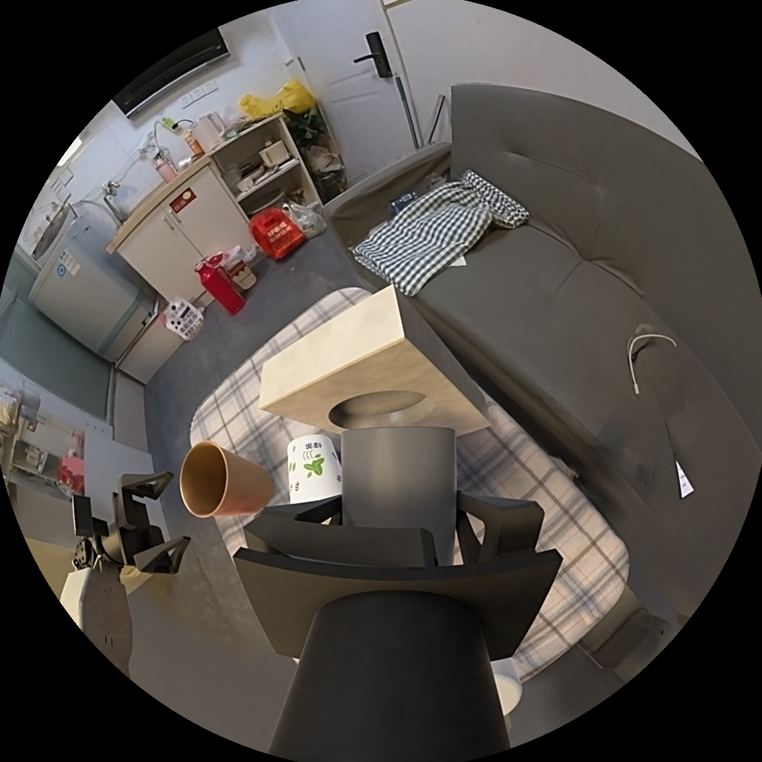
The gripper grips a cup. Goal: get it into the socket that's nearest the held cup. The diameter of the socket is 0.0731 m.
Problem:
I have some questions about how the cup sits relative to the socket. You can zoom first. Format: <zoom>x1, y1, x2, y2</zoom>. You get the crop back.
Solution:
<zoom>250, 350, 480, 580</zoom>
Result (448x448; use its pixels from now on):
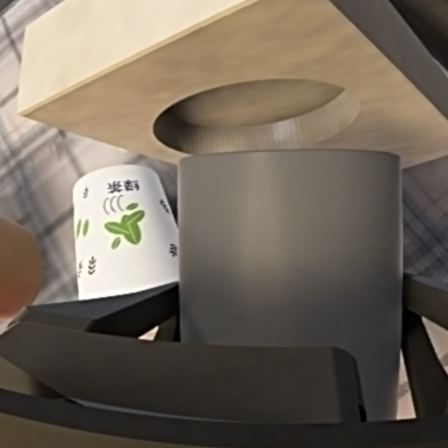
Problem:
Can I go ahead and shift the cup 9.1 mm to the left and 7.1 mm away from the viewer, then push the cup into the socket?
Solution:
Not yet. Tilt the cup's back end 7 degrees to the right and 11 degrees toward the viewer, pivoting on its leading end. Then make that move, and guide it straight in.
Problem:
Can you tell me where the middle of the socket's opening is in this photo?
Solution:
[257, 125]
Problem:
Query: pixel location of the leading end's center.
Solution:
[289, 162]
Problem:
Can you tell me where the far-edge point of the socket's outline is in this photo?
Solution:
[263, 155]
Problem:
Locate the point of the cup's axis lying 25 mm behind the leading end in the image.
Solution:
[290, 238]
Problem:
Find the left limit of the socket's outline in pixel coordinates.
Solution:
[155, 137]
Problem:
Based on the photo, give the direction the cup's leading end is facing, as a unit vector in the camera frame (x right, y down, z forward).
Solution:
[-0.01, -0.96, 0.29]
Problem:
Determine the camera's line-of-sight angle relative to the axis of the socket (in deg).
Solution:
69
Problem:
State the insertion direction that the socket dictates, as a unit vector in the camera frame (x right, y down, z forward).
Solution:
[-0.11, -0.88, 0.47]
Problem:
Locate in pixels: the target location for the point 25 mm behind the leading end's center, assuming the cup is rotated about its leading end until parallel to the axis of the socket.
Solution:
[299, 236]
